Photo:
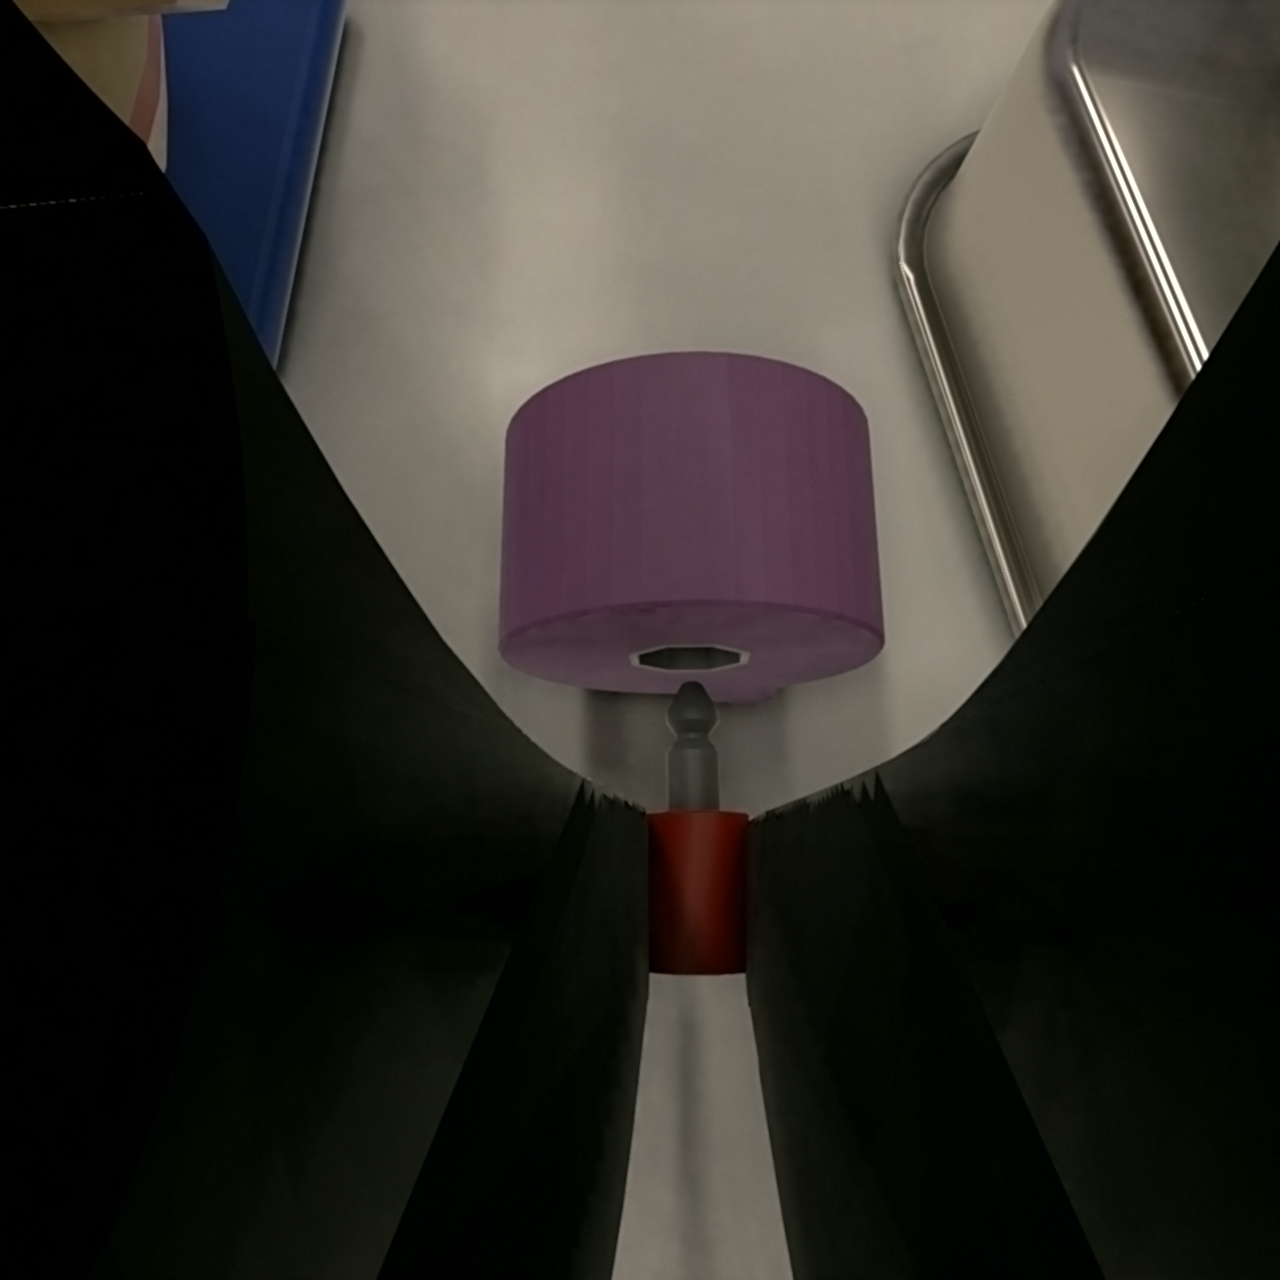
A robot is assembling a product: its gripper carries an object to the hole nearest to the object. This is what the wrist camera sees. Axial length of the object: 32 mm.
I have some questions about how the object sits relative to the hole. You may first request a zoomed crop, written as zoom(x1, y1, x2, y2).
zoom(390, 510, 930, 1050)
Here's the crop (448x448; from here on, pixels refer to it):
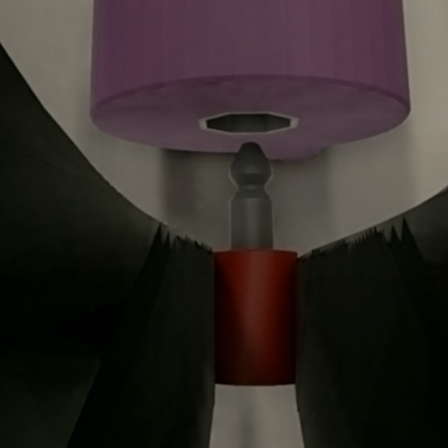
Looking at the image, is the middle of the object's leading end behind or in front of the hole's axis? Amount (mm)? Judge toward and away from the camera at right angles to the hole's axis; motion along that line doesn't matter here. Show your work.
Leading end at x=250, y=143, hole at x=248, y=123
Gap along the axis ≈ 3.8 mm
Pushed straight in, it lands at x=249, y=117
Its miss has a component of 6.7 px toward the viewer
Scale that way ≈ 1.57 px/mm
Offset = 6.7 / 1.57 = 4.3 mm
Final answer: in front, 4.3 mm
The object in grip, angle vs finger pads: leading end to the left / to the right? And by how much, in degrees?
0°
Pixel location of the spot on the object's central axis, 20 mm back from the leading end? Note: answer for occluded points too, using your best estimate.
x=252, y=289
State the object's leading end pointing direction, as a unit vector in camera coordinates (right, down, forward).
[0.00, -0.96, 0.27]
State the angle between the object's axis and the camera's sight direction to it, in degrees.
77°
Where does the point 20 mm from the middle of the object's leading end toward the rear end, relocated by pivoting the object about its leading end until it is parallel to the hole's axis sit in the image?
x=253, y=290
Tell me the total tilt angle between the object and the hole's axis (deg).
1°
